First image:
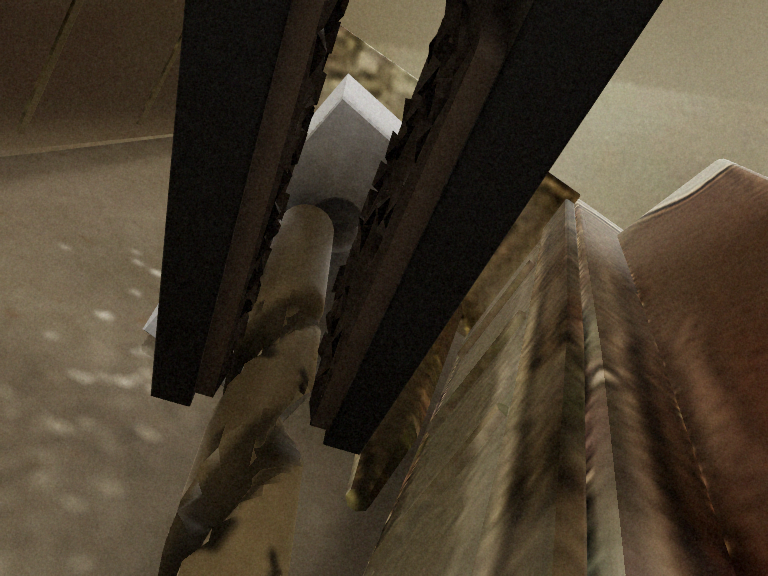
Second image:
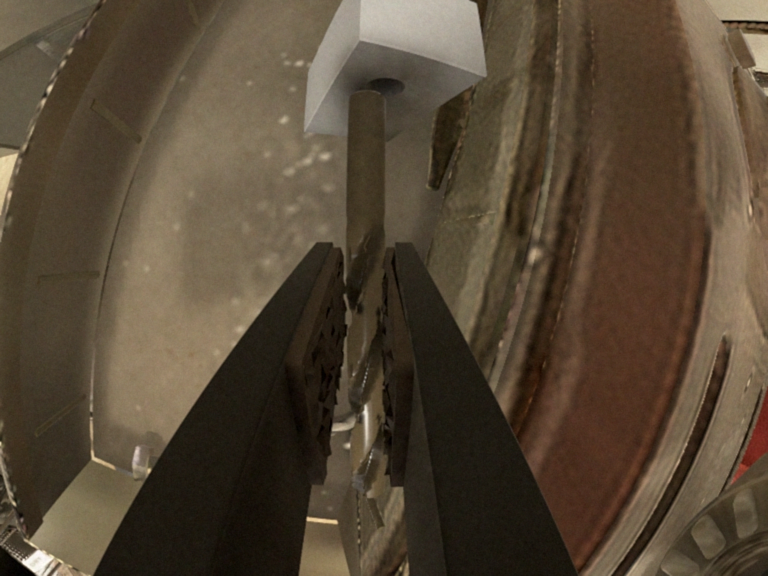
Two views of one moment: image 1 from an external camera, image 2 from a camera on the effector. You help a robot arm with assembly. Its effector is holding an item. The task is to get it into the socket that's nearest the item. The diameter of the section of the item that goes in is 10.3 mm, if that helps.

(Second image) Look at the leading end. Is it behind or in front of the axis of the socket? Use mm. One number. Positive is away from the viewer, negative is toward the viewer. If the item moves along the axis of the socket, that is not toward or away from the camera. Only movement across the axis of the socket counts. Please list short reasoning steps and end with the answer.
The second image: leading end at (366, 97), socket at (385, 87)
The first image: leading end at (306, 229), socket at (335, 225)
Let g be the gap along the axis, d the offset away from the second image's camera, and s the offset to the right in the second image
s ≈ -5.1 mm
In the second image it looks 2.9 mm out along the axis: 0.87 g + 0.49 d + 0.01 s = 2.9
In the first image it looks 1.6 mm out along the axis: 0.33 g + 0.93 d + 0.17 s = 1.6
Solving: g = 2.4 mm, d = 1.8 mm
Answer: 1.8

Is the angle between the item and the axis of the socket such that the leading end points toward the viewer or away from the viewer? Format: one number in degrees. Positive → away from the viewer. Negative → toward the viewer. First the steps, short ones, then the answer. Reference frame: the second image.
If it were straight, the item would be seen about 62° from end-on
It's seen about 61° from end-on
Its rear end leans 62 - 61 = 1° toward the viewer, so its leading end points away from the viewer
Answer: 1

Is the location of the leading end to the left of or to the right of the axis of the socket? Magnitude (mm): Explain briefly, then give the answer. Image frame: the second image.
Leading end at (366, 97), socket at (385, 87)
Gap along the axis ≈ 2.5 mm
Pushed straight in, it lands at (367, 90)
Its miss has a component of 18.1 px to the left
Scale that way ≈ 3.57 px/mm
Offset = 18.1 / 3.57 = 5.1 mm
Answer: 5.1 mm left

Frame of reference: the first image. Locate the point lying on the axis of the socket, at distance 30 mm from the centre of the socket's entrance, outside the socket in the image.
(326, 290)

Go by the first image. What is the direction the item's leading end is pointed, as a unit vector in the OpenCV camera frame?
[-0.02, -0.39, 0.92]

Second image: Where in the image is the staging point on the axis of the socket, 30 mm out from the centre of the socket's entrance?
(384, 188)

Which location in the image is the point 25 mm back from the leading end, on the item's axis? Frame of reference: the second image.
(365, 180)

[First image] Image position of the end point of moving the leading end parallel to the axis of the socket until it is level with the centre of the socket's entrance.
(307, 225)

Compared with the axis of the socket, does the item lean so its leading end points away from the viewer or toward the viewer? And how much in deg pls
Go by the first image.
1° away
